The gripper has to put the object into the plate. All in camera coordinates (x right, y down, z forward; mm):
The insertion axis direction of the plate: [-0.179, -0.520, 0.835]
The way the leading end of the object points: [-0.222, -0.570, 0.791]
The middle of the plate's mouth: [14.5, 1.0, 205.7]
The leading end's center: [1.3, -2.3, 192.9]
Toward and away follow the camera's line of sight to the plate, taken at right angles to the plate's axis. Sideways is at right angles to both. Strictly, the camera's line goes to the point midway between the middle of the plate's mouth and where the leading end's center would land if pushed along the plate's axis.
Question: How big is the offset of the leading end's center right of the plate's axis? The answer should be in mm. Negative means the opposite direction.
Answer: -10.5

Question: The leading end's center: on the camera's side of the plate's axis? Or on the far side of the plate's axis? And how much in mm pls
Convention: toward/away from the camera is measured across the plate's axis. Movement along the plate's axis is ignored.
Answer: 14.0 mm to the camera's side

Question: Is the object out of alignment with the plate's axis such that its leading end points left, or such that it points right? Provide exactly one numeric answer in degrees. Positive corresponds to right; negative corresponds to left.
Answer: -1
